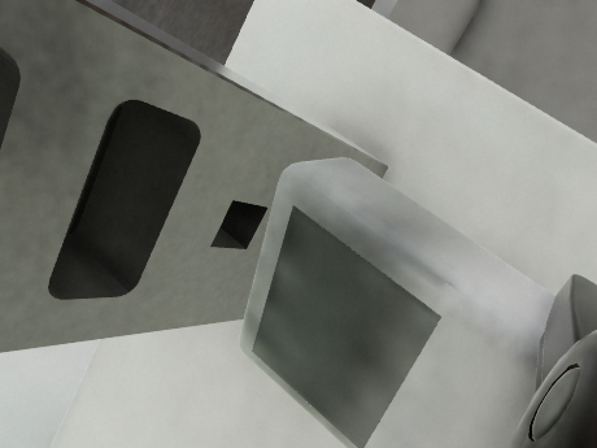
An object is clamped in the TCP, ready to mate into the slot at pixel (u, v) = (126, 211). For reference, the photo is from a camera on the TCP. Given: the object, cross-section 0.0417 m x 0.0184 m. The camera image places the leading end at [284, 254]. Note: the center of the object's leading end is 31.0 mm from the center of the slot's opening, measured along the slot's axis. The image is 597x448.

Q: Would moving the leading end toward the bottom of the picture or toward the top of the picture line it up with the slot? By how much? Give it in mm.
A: 13.1 mm down
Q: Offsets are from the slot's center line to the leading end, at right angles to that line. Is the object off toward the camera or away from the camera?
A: away from the camera
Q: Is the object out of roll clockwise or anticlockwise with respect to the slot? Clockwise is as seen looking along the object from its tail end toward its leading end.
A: anticlockwise
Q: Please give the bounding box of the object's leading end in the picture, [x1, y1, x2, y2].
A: [231, 152, 344, 344]
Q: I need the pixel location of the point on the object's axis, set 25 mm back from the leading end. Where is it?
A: [384, 334]
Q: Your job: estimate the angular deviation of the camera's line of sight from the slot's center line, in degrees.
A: 44
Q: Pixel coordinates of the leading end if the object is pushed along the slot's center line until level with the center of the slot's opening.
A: [180, 170]
